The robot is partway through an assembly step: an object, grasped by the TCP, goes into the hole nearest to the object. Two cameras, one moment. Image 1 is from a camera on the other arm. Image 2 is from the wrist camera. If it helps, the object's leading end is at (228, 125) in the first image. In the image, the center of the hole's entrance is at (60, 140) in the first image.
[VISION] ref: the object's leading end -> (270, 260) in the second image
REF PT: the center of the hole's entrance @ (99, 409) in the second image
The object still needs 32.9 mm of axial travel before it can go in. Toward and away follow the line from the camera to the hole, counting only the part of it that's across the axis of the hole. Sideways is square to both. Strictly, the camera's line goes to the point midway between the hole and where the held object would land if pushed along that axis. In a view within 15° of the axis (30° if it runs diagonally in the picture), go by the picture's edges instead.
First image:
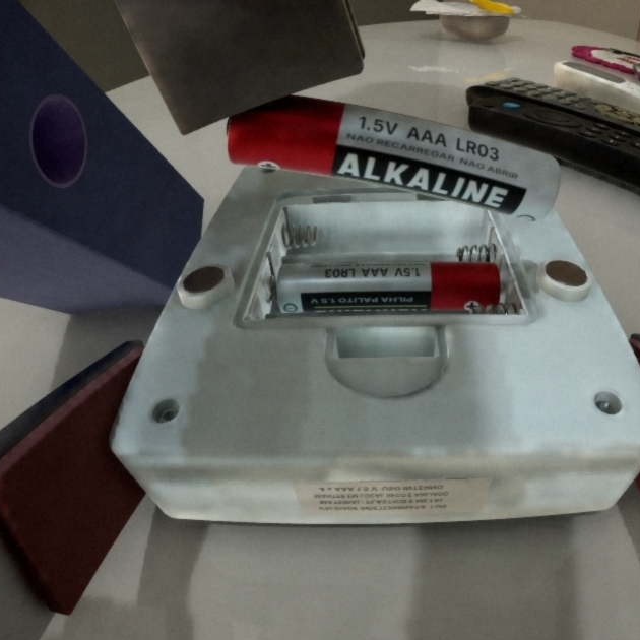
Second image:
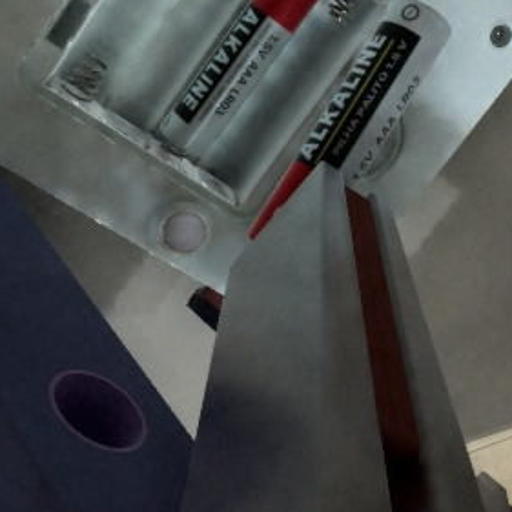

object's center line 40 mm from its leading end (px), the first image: (519, 182)
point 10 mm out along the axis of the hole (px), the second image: (136, 358)
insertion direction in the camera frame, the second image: [-0.59, 0.80, 0.15]
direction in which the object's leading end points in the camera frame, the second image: [-0.53, 0.84, -0.08]
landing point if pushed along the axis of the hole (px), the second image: (147, 425)
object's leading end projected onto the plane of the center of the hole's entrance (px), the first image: (36, 169)

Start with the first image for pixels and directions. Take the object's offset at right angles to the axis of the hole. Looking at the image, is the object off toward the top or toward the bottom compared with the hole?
It's off toward the bottom of the image.

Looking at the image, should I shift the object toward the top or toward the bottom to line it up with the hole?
Shift it toward the top of the image.

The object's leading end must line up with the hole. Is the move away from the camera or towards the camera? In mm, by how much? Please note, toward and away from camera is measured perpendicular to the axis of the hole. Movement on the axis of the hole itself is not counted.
away, 7.6 mm

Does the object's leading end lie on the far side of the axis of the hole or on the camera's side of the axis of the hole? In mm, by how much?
camera's side, 7.6 mm

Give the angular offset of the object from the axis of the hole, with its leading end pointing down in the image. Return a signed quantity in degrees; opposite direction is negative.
-13

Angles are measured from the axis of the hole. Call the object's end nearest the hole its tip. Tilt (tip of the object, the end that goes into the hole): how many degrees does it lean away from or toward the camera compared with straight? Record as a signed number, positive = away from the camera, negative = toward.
-3°

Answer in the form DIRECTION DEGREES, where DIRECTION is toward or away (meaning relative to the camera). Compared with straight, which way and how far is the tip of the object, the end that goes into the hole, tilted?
toward 3

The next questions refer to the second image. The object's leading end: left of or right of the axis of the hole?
right

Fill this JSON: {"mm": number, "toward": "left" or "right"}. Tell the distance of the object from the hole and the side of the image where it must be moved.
{"mm": 7.3, "toward": "left"}
